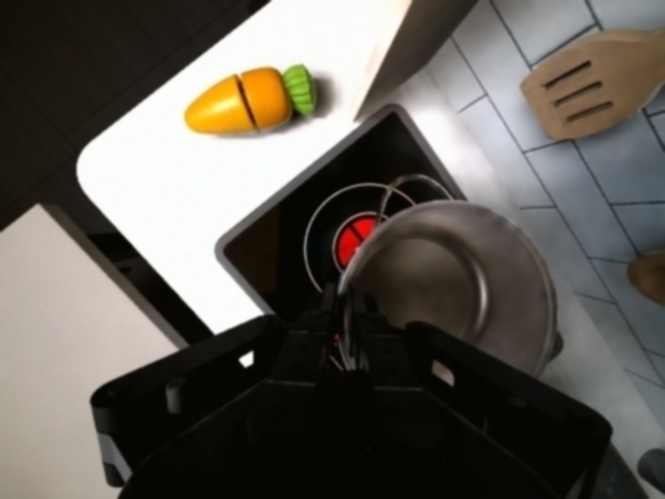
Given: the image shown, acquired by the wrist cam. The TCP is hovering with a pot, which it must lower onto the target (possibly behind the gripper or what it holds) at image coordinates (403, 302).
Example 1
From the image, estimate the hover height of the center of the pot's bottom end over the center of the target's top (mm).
42.9 mm
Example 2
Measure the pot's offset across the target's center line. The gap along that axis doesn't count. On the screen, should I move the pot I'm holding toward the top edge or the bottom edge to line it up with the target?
bottom
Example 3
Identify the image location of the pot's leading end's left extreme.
(343, 301)
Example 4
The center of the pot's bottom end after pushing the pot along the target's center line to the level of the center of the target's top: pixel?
(393, 285)
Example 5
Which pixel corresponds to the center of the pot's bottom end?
(412, 299)
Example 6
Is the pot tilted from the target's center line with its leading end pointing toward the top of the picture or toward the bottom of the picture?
down
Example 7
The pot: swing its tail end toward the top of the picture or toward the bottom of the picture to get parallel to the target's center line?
down
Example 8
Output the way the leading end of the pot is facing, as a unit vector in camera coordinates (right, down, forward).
[-0.10, 0.01, 0.99]
